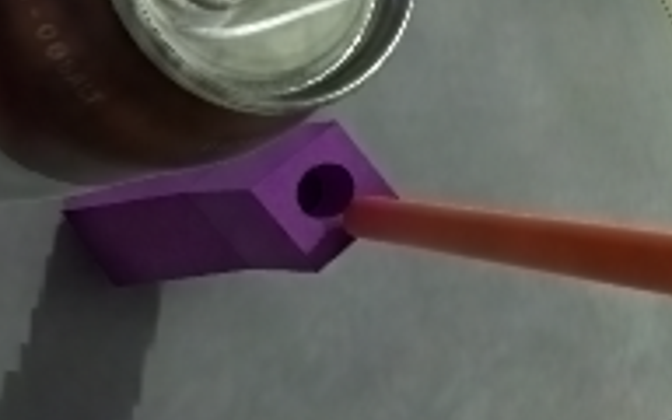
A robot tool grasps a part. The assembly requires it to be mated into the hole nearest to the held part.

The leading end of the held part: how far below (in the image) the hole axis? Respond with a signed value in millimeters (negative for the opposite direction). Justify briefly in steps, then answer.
Leading end at [364, 217], hole at [326, 191]
Gap along the axis ≈ 4.0 mm
Pushed straight in, it lands at [355, 217]
Its miss has a component of 26.6 px toward the bottom of the picture
Scale that way ≈ 5.34 px/mm
Offset = 26.6 / 5.34 = 5.0 mm
=> 5.0
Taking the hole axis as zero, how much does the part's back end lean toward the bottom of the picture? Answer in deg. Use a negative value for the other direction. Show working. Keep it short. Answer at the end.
Leading end at [364, 217]
50 mm back along its center line: [469, 233]
If it were straight, that would be at [496, 216]
The difference has a component of 15.9 px toward the bottom of the picture
At about 6.13 px/mm, that's 15.9 / 6.13 = 2.6 mm
Its back end leans asin(2.6 / 50) = 3° that way, so its leading end points toward the top of the picture
=> 3
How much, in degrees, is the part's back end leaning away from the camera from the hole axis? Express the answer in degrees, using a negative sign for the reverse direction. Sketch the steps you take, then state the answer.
If it were straight, the part would be seen about 24° from end-on
It's seen about 19° from end-on
Its back end leans 24 - 19 = 5° nearer to the camera, so its leading end points further from the camera
=> -5
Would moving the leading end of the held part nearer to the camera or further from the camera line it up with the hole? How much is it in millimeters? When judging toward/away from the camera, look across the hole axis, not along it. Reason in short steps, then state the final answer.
Leading end at [364, 217], hole at [326, 191]
Gap along the axis ≈ 4.0 mm
Pushed straight in, it lands at [355, 217]
Its miss has a component of 31.7 px further from the camera
Scale that way ≈ 5.41 px/mm
Offset = 31.7 / 5.41 = 5.9 mm
=> nearer, 5.9 mm
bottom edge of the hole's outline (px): [323, 219]
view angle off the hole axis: 22°
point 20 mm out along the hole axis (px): [373, 189]
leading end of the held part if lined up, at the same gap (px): [335, 190]
